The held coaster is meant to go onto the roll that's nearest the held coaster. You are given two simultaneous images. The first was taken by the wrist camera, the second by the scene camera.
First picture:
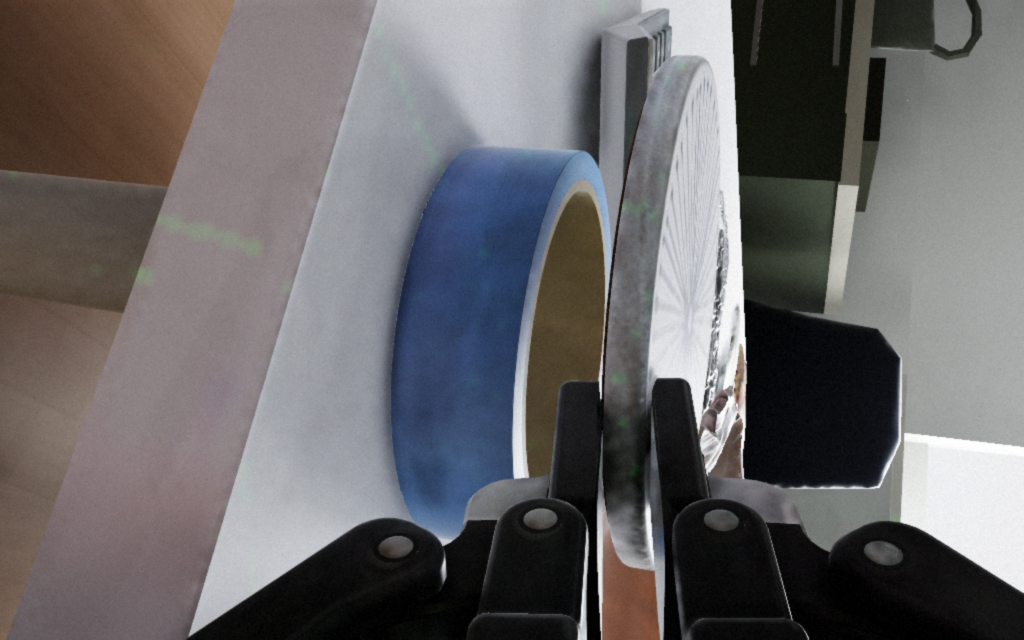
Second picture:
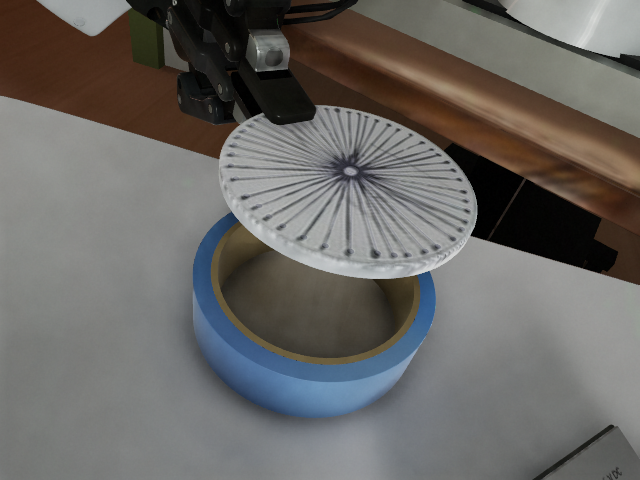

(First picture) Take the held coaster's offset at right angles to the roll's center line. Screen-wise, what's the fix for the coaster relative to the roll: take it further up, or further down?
Take it further down on the screen.
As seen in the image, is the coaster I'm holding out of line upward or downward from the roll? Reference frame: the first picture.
upward
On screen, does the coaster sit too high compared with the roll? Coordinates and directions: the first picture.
Yes
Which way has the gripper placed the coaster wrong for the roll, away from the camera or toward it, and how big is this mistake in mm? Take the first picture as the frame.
Toward the camera, 27 mm.
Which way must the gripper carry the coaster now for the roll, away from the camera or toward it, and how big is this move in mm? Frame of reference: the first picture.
Away from the camera, 27 mm.
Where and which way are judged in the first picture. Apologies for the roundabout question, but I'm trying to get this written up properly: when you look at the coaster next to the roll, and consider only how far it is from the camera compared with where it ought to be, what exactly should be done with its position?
Move it farther from the camera
